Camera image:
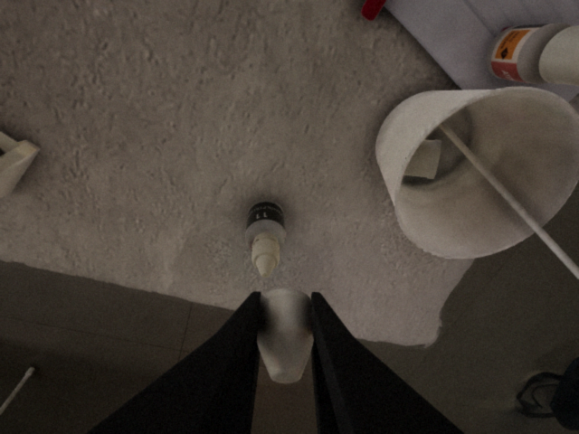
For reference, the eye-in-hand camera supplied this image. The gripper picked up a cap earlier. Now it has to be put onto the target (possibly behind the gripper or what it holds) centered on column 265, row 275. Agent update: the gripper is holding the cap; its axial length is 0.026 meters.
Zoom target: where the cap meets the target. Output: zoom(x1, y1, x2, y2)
zoom(170, 200, 390, 420)
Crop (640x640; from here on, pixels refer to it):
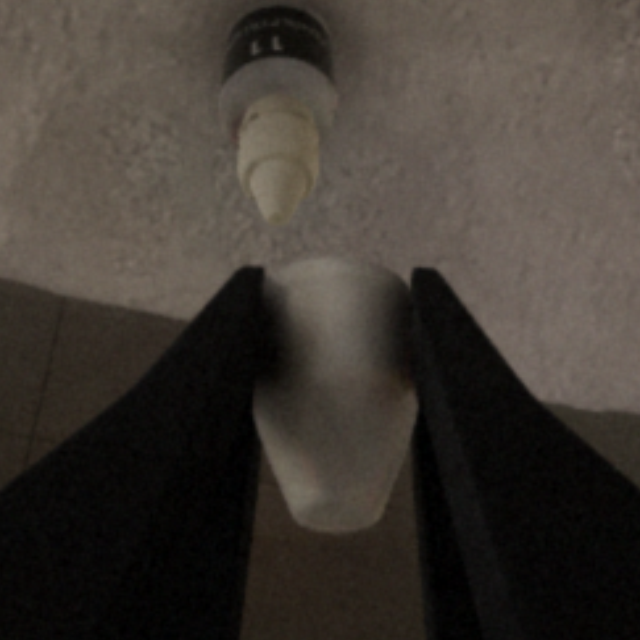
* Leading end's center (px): [333, 300]
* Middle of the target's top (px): [277, 219]
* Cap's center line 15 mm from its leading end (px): [335, 418]
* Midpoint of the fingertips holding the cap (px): [338, 304]
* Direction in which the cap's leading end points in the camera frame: [-0.03, -0.67, 0.74]
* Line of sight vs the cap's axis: 58°
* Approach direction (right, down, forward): [-0.03, -0.49, 0.87]
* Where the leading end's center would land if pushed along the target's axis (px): [330, 171]
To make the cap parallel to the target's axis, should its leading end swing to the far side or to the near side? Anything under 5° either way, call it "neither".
Far side
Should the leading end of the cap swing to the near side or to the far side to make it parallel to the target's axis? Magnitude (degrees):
13° to the far side
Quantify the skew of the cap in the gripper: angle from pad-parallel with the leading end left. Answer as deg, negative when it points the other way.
2
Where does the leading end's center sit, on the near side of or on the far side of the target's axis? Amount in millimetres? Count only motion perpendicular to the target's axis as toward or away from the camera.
9.3 mm to the near side
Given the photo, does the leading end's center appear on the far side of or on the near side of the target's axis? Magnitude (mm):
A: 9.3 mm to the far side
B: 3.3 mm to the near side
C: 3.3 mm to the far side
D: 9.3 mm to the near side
D
